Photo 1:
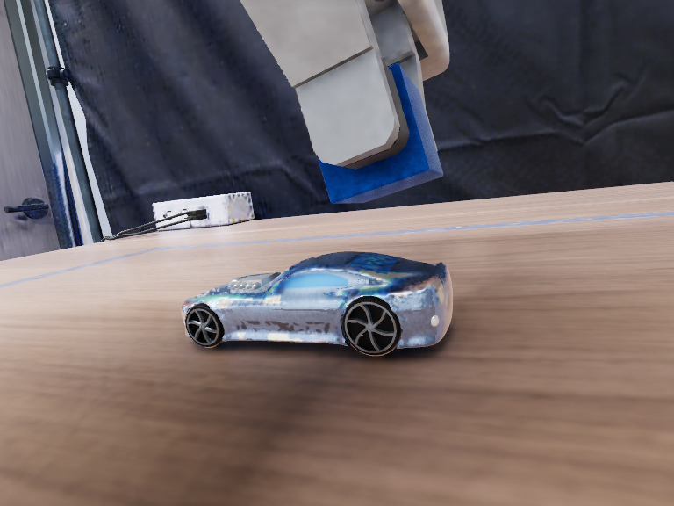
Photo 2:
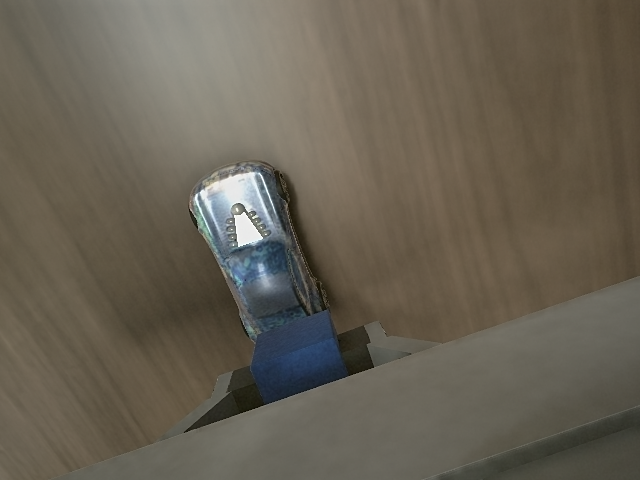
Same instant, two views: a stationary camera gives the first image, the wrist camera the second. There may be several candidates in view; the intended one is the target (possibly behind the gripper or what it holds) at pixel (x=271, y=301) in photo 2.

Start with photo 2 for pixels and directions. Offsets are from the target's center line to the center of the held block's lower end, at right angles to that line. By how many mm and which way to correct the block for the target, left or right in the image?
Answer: 12 mm left

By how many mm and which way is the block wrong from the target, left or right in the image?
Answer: 12 mm right

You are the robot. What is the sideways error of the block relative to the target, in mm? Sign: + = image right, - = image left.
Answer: +12 mm

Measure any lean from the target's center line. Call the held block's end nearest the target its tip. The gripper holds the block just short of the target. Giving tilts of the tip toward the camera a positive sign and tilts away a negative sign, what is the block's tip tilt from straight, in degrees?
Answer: -13°

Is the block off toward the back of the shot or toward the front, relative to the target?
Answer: Toward the back
